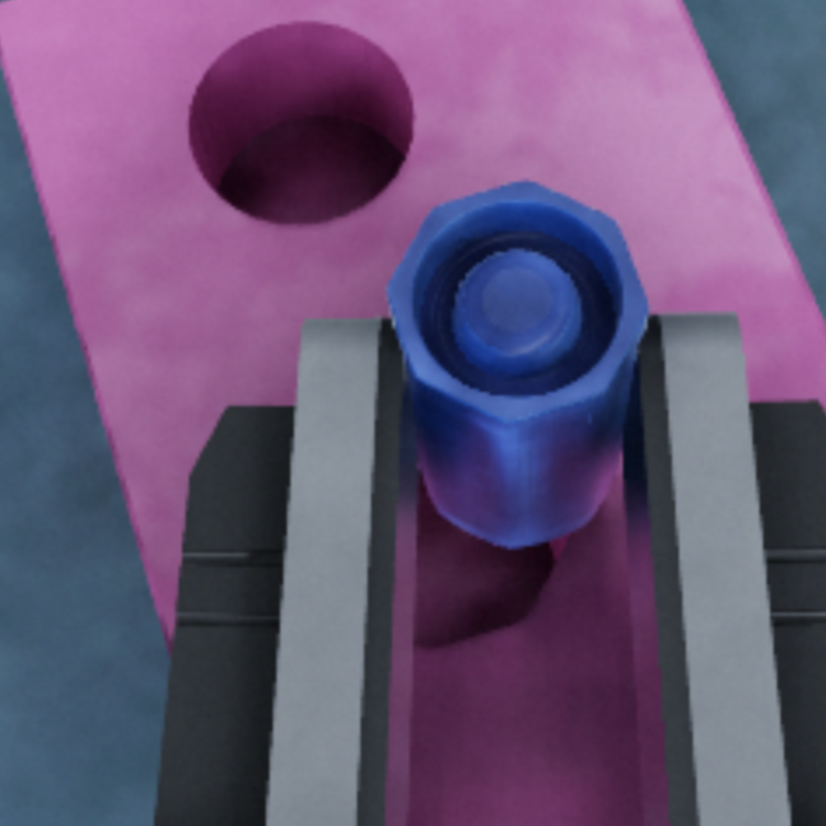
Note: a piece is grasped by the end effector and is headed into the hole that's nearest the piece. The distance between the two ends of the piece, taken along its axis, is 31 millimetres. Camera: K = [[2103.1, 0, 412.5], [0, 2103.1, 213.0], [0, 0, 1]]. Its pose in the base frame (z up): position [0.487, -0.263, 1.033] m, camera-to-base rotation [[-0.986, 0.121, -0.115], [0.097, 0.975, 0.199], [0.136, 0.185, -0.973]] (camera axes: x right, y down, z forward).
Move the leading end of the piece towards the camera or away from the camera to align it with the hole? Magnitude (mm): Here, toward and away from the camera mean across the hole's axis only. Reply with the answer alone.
2.6 mm towards
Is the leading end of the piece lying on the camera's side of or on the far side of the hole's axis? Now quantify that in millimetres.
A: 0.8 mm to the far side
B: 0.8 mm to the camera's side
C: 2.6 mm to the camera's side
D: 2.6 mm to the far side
D
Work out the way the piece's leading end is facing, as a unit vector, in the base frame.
[-0.10, 0.59, -0.80]
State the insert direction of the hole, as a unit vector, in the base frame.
[-0.09, 0.58, -0.81]
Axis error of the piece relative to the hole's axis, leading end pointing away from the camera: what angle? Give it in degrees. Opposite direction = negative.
-1
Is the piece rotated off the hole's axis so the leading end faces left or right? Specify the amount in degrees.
1 deg right
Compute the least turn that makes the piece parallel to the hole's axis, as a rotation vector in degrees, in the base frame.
[-1, -1, 0]
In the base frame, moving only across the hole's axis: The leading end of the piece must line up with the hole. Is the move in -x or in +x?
+x
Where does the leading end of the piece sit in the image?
[517, 450]
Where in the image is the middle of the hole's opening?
[439, 519]
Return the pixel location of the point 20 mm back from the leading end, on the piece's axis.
[517, 358]
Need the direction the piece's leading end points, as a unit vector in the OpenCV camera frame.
[0.05, 0.41, 0.91]
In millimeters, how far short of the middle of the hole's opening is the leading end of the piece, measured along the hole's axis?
9.8 mm
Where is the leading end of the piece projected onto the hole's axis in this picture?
[436, 484]
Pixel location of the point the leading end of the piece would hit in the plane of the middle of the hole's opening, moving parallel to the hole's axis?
[516, 486]
